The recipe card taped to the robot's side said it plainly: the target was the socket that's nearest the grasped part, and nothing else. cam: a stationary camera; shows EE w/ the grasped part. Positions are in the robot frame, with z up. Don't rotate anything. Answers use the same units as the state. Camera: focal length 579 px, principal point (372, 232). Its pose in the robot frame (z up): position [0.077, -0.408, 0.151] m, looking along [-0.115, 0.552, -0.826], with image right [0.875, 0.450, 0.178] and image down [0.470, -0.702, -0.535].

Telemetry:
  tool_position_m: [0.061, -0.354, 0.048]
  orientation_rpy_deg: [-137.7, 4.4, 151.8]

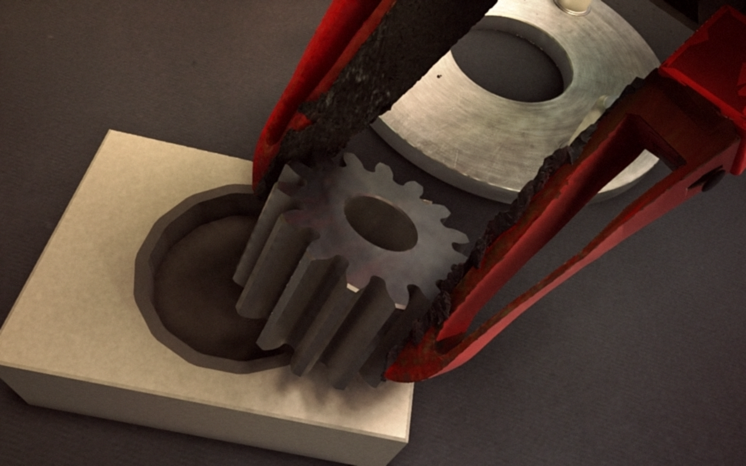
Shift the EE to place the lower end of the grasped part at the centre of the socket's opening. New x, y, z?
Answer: [0.039, -0.353, 0.040]
